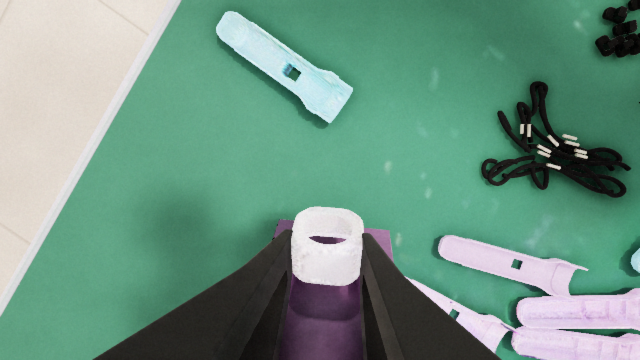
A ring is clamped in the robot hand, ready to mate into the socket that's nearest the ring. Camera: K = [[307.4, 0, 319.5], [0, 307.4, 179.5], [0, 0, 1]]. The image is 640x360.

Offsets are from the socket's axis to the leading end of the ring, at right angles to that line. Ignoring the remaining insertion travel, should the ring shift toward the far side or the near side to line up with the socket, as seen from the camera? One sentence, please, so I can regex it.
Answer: It should shift toward the near side.
